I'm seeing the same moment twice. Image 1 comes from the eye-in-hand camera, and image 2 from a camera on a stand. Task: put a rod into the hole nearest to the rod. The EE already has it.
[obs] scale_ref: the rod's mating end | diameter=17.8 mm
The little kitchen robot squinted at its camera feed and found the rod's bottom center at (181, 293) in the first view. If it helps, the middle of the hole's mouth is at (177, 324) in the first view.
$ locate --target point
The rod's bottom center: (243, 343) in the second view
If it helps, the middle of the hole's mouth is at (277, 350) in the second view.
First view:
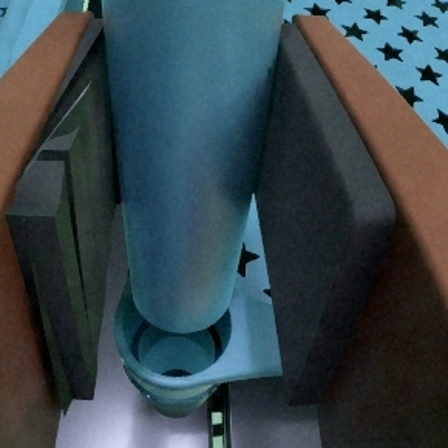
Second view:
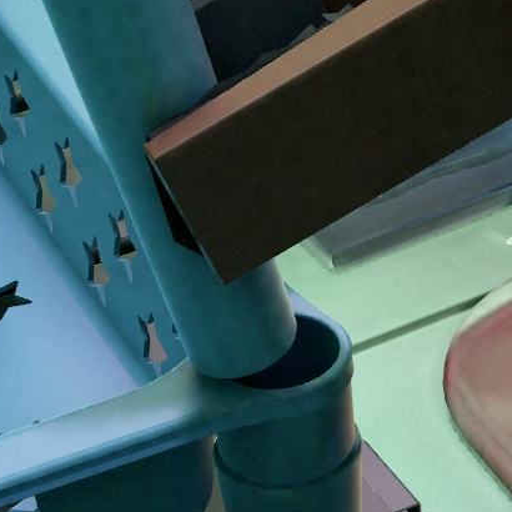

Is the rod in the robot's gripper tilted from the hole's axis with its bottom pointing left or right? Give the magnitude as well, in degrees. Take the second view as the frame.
Right, 11°
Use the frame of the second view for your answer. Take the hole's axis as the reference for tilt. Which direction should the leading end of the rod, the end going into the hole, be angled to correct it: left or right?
left
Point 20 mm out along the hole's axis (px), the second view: (266, 244)
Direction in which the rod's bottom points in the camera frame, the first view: [0.01, 0.78, 0.62]
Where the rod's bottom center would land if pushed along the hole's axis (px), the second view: (245, 357)
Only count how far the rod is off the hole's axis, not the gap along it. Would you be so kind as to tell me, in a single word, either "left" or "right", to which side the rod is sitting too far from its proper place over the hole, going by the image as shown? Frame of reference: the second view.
left
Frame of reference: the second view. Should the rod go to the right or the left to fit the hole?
It should go to the right.
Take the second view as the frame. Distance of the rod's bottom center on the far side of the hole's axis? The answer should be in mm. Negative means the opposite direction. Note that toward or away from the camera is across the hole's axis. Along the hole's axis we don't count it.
-1.1
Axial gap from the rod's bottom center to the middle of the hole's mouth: 2.7 mm
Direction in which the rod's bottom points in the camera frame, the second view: [0.25, 0.76, 0.60]
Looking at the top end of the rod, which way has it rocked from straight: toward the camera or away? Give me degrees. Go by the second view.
Toward the camera, 3°
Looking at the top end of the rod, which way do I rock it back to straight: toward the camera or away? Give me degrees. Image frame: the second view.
Away from the camera, 3°
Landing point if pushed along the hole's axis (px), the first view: (181, 298)
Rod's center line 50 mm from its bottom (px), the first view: (191, 42)
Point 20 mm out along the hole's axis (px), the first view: (177, 282)
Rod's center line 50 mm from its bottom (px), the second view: (151, 92)
